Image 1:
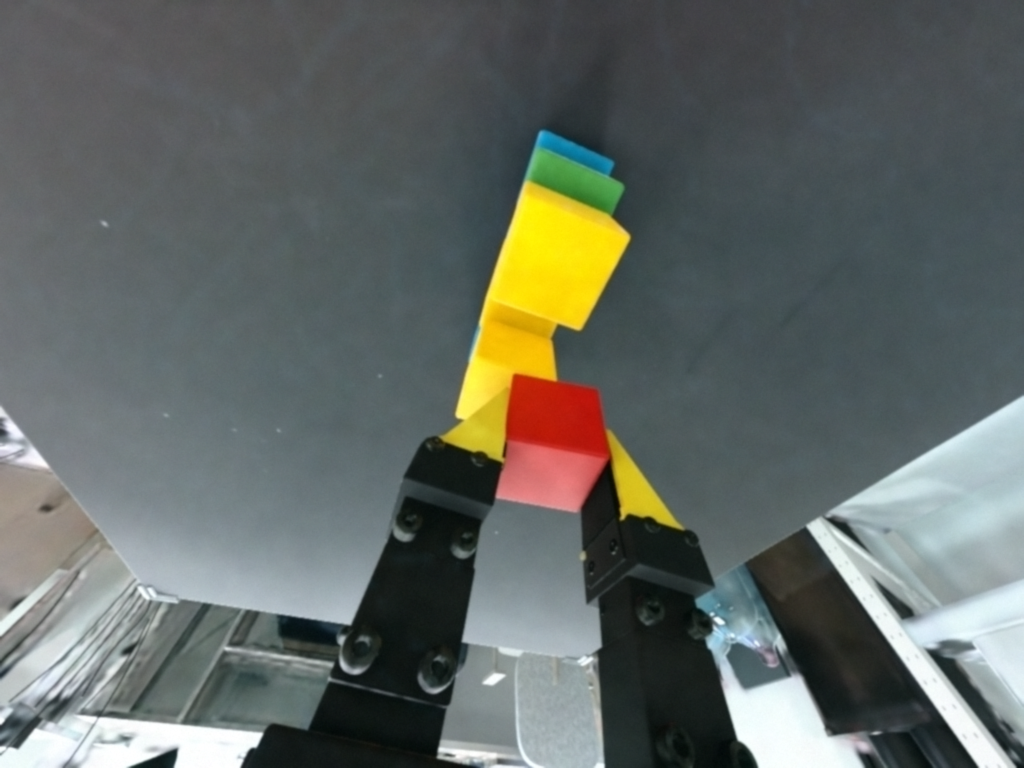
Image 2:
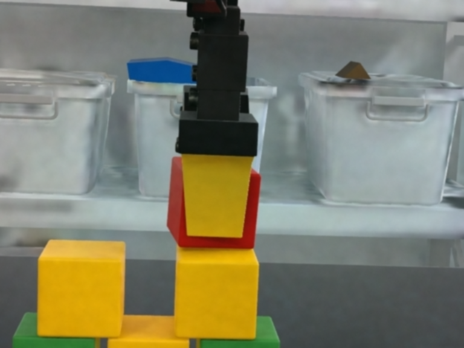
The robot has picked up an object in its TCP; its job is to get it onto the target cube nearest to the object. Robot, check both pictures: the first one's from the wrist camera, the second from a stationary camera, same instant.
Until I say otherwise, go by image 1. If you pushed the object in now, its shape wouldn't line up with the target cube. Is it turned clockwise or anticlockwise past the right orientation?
It's turned anticlockwise past it.
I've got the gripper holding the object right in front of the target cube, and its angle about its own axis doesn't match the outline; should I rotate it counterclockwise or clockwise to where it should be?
Rotate it 9° clockwise.
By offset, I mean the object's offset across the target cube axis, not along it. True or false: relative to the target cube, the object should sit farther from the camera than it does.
False
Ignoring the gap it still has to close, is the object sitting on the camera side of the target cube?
No
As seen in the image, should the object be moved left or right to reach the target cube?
Left
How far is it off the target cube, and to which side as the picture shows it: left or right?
15.5 mm to the right
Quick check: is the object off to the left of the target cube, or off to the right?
It's off to the right.
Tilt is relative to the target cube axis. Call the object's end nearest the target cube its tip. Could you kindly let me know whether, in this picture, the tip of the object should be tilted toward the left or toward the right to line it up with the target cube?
The tip should be tilted toward the left.
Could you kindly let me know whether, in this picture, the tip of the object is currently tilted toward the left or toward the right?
The tip is tilted toward the right.
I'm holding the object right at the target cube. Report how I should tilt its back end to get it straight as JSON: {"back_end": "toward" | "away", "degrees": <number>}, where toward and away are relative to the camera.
{"back_end": "toward", "degrees": 2}
